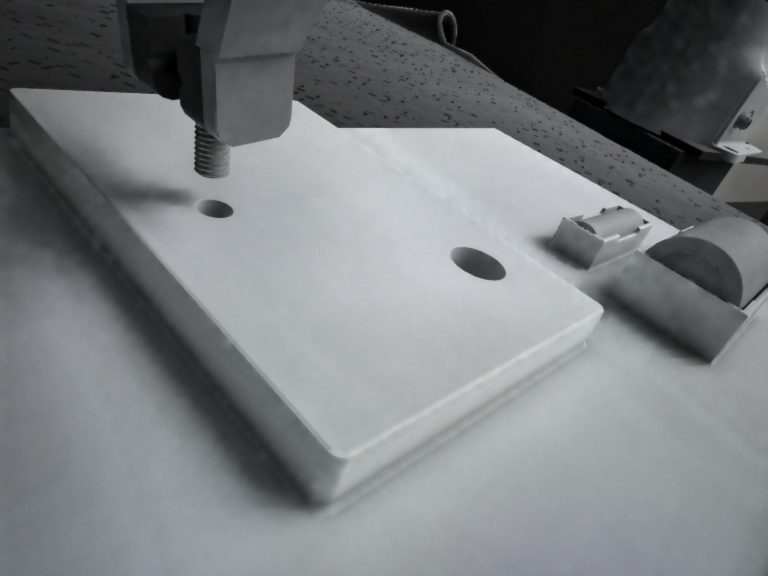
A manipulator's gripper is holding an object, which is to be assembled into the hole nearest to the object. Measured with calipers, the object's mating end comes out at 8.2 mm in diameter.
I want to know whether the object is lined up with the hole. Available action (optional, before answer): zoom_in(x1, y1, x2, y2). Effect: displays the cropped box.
zoom_in(130, 120, 270, 260)
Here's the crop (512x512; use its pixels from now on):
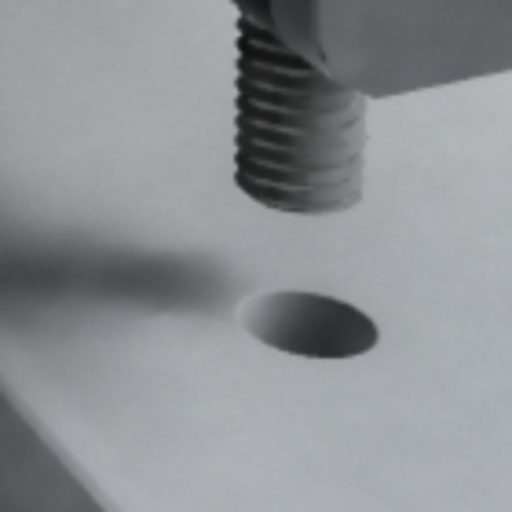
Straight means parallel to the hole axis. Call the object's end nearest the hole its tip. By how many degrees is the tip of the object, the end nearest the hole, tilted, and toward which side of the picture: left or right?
6° to the right
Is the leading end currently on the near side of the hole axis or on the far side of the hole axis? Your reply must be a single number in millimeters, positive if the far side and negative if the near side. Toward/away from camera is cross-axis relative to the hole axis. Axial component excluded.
2
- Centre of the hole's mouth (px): [308, 322]
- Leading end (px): [299, 189]
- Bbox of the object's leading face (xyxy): [234, 163, 363, 216]
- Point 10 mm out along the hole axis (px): [329, 188]
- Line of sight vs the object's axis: 66°
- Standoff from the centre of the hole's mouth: 8 mm
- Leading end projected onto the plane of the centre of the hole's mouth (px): [282, 301]
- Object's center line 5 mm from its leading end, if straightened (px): [309, 119]
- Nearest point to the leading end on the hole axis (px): [326, 209]
